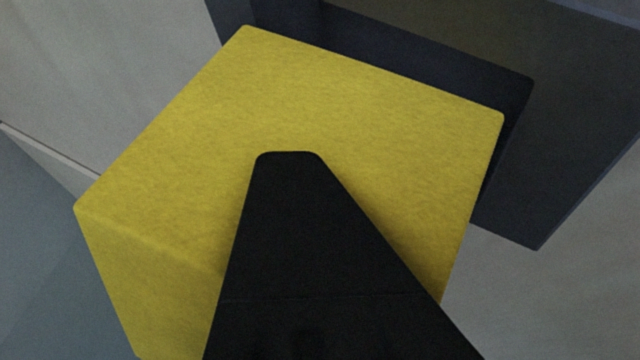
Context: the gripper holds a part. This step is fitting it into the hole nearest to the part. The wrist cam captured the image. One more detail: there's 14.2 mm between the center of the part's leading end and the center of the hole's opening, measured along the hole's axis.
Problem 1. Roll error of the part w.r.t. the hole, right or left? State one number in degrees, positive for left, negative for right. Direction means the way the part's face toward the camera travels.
-1.7
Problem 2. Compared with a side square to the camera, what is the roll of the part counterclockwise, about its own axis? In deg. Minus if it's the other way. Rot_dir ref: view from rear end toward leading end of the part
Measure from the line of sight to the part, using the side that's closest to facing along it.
12.2
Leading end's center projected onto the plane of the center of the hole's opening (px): (376, 115)
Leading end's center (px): (351, 160)
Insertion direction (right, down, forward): [0.46, -0.83, 0.32]
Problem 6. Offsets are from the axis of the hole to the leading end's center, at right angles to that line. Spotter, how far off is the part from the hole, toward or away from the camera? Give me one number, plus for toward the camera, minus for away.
-4.6 mm
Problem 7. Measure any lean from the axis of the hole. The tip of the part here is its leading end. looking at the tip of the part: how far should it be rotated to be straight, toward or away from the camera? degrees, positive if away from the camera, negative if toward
-19.1°
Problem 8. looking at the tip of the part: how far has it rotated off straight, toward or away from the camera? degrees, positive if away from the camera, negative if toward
+19.1°
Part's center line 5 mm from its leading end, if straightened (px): (343, 176)
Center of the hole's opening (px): (378, 107)
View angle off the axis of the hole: 62.1°
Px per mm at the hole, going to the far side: 1.9
